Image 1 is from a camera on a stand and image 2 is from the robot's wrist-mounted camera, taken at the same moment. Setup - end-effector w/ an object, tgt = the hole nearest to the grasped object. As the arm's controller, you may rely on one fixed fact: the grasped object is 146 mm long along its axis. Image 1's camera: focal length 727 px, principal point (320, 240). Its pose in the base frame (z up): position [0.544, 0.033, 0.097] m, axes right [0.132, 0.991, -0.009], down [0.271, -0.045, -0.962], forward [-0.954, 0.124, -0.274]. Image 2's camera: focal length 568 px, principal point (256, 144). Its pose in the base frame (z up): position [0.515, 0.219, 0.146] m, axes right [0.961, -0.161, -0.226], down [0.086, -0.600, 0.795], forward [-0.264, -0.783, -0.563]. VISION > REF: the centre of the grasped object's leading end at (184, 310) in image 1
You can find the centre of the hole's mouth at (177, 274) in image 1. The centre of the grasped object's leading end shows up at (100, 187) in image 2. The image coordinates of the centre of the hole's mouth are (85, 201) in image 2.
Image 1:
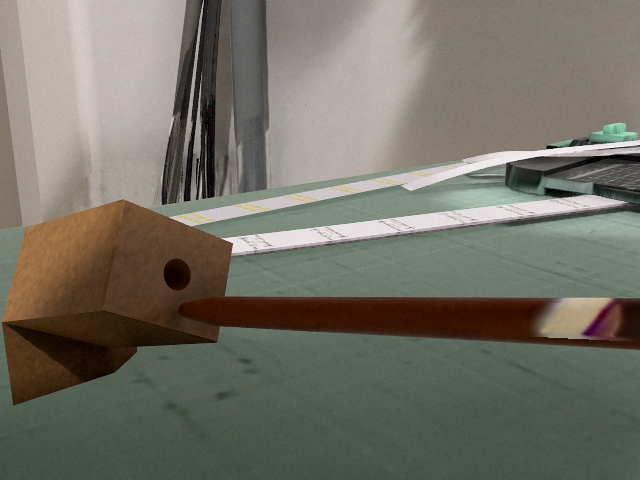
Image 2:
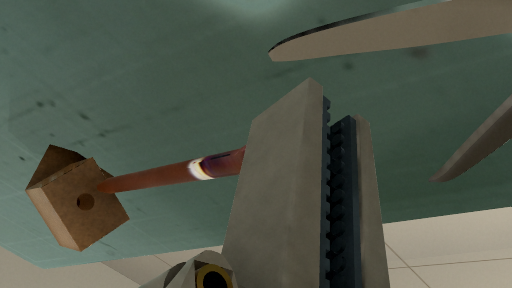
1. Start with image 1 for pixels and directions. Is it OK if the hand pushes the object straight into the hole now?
No. Tilt the object's rear end 4° toward the top of the picture and 2° to the far side, pivoting on its leading end. Shift the object 8.5 mm toward the top of the picture and 0.8 mm to the far side. Then push it straight in.
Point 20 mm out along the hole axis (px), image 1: (233, 265)
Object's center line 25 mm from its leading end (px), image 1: (255, 311)
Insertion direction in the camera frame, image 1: [-0.74, 0.13, 0.66]
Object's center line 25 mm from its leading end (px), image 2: (121, 183)
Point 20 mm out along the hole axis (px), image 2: (97, 201)
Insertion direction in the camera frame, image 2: [-0.49, 0.10, 0.86]
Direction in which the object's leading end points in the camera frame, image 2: [-0.56, 0.13, 0.82]
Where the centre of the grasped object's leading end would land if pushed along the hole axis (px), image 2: (99, 187)
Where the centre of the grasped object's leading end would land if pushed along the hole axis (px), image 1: (178, 310)
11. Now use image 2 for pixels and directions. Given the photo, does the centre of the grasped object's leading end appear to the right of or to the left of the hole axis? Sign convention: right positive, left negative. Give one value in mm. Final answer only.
5.7
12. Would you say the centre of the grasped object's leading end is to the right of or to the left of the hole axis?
Right
